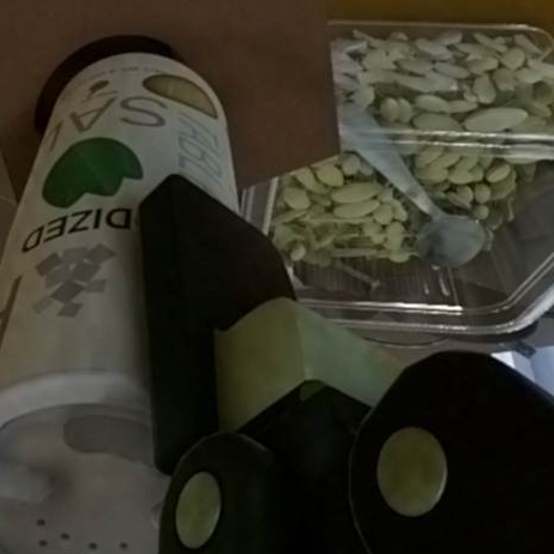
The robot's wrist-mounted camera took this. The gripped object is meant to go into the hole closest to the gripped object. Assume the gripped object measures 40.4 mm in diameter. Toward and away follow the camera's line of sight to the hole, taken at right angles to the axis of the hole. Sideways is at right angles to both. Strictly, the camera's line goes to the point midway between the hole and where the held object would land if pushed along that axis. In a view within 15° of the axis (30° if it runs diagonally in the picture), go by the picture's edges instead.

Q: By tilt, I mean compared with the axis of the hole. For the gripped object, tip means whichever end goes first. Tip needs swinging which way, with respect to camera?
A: Toward the camera.

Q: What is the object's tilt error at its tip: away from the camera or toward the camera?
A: The tip is off by 10° away from the camera.

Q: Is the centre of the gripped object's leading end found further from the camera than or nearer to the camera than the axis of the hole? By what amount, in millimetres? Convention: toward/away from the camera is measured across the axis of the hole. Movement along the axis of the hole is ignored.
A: Further, 1.3 mm

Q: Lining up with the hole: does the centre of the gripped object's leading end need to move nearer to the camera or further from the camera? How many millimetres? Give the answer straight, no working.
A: Nearer, 1.3 mm

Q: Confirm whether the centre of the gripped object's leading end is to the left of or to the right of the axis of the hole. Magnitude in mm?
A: Right, 1.9 mm

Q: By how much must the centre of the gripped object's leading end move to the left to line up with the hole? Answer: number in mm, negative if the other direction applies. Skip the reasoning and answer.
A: 1.9

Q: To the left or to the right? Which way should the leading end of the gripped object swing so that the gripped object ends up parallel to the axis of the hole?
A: Left

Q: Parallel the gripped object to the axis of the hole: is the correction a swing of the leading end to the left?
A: Yes
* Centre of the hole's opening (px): [119, 114]
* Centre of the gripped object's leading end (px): [138, 131]
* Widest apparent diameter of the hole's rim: 172 px
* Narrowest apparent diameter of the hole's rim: 147 px
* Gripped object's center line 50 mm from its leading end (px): [124, 275]
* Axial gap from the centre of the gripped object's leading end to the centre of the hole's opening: 8.4 mm
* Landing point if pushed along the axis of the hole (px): [128, 114]
